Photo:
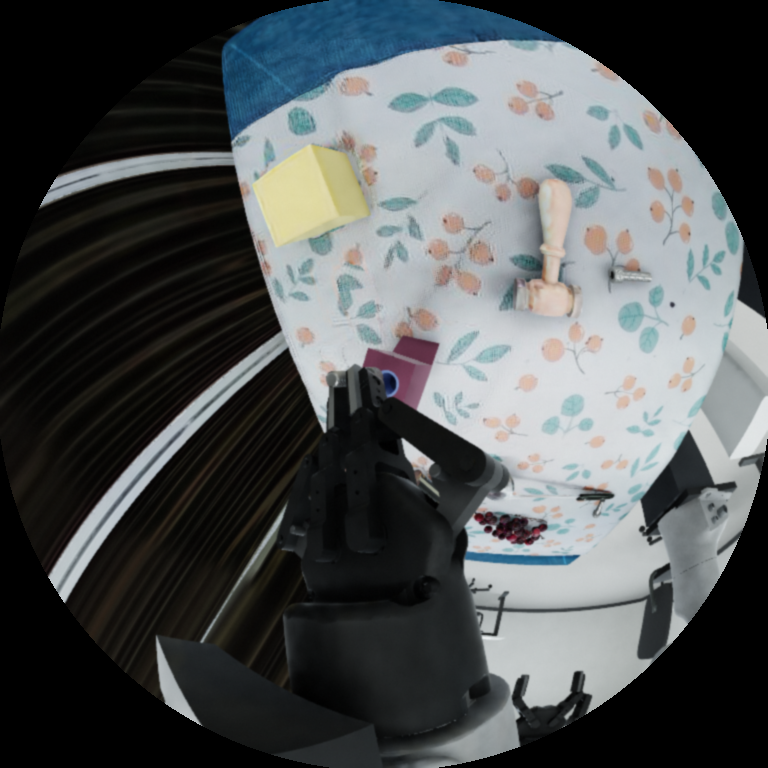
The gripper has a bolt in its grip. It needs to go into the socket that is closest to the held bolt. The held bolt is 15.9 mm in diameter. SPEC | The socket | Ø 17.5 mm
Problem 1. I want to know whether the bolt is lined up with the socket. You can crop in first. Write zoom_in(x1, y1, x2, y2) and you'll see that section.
zoom_in(300, 330, 400, 430)
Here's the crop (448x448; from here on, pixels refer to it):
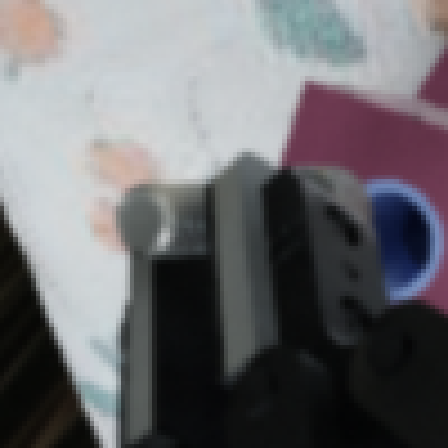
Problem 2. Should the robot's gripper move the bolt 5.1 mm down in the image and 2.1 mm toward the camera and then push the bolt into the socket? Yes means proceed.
No. Tilt the bolt's rear end 5.0° toward the camera, pivoting on its leading end. Then make that move, and push it straight in.
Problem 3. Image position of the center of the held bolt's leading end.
(334,215)
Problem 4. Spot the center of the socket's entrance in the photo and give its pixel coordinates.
(385,241)
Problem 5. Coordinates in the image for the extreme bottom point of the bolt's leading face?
(338,264)
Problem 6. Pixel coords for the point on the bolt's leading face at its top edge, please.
(329,167)
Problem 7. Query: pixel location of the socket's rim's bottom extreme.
(389,291)
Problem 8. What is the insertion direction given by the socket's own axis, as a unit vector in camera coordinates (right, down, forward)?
[0.40, -0.05, 0.92]
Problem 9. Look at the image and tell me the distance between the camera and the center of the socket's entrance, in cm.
20.9 cm
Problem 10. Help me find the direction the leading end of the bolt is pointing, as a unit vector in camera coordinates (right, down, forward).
[0.48, -0.03, 0.88]
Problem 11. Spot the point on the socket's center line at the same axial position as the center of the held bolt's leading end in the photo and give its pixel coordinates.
(348,245)
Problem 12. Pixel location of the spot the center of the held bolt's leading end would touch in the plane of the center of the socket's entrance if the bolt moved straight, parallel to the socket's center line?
(371,213)
